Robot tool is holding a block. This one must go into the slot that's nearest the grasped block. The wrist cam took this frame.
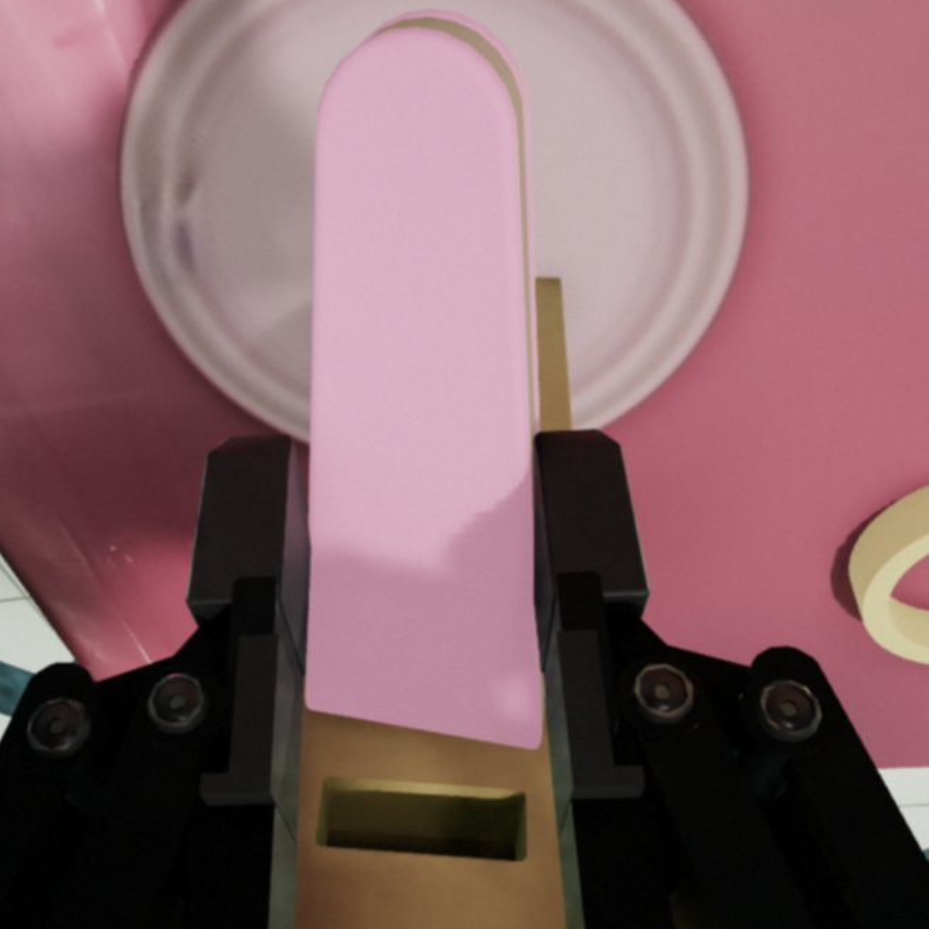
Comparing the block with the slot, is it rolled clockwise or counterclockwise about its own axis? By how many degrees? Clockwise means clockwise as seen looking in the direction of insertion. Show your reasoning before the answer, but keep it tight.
Across its leading end, its midline runs from (315, 684) to (543, 726)
Matched to the slot, that would run from (310, 699) to (544, 710)
So it's rolled about 10° clockwise
Answer: clockwise, 10 degrees
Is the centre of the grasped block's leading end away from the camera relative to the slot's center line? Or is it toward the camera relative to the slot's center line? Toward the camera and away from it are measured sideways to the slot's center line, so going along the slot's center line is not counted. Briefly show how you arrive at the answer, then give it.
Leading end at (426, 704), slot at (422, 817)
Gap along the axis ≈ 35.9 mm
Pushed straight in, it lands at (420, 836)
Its miss has a component of 19.3 px toward the camera
Scale that way ≈ 6.0 px/mm
Offset = 19.3 / 6.0 = 3.2 mm
Answer: toward
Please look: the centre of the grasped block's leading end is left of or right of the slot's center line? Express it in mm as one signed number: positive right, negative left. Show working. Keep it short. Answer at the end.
Leading end at (426, 704), slot at (422, 817)
Gap along the axis ≈ 35.9 mm
Pushed straight in, it lands at (420, 836)
Its miss has a component of 1.1 px left
Scale that way ≈ 6.46 px/mm
Offset = 1.1 / 6.46 = 0.2 mm
Answer: -0.2
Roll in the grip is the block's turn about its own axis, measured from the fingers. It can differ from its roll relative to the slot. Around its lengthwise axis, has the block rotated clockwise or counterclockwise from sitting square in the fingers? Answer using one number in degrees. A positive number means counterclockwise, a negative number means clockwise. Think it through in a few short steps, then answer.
Across its leading end, its midline runs from (315, 684) to (543, 726)
Square in the fingers, that would run from (310, 705) to (543, 703)
So it's rolled about 14° clockwise
Answer: -14
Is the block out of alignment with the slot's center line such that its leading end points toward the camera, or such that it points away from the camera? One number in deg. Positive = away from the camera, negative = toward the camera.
-8
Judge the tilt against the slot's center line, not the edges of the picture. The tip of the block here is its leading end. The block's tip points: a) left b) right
b
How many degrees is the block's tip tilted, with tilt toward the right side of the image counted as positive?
2°
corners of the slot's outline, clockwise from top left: (324, 775), (525, 790), (527, 862), (314, 845)
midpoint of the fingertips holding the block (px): (416, 471)
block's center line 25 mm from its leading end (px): (428, 555)
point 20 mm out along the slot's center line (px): (425, 749)
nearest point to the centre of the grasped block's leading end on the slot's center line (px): (429, 684)
